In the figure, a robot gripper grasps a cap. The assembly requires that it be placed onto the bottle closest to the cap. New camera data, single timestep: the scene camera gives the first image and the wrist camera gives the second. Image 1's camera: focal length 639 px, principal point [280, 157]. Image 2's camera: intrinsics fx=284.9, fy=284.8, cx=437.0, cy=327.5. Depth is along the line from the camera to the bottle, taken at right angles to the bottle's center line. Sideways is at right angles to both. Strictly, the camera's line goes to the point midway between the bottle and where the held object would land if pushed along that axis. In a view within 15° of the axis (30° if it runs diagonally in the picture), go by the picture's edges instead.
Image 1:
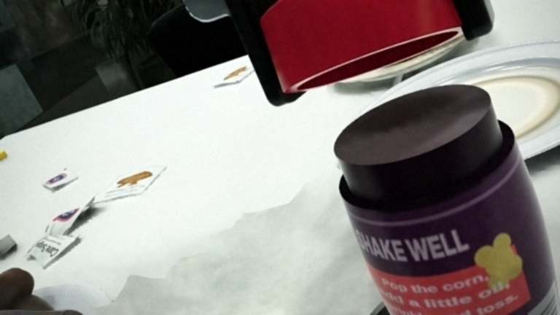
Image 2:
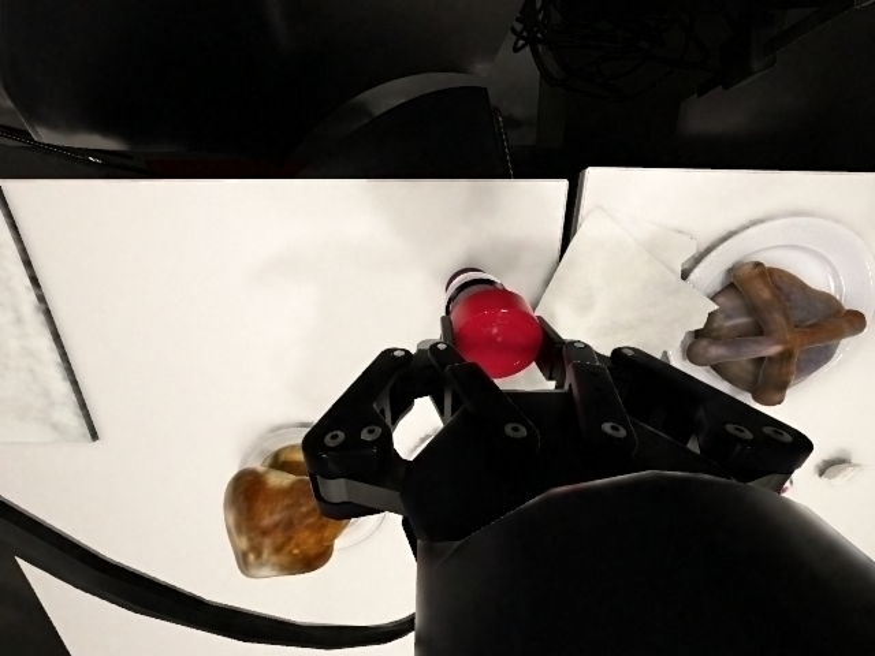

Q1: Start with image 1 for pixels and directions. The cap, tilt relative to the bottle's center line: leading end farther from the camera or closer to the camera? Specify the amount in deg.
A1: 21 degrees closer
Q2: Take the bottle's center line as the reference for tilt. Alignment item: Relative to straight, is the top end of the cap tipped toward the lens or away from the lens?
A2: The top end is tipped 21° away from the lens.
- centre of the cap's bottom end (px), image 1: [376, 62]
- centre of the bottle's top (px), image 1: [409, 122]
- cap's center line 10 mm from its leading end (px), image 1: [363, 24]
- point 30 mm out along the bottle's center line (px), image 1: [369, 15]
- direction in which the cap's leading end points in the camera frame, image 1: [0.32, 0.95, 0.00]
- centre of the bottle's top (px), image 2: [481, 316]
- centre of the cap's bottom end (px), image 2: [490, 325]
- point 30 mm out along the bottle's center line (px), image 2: [488, 329]
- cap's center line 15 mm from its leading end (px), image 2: [495, 341]
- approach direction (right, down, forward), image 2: [0.03, -0.27, 0.96]
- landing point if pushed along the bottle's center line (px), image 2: [486, 318]
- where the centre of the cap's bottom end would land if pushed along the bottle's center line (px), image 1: [398, 123]
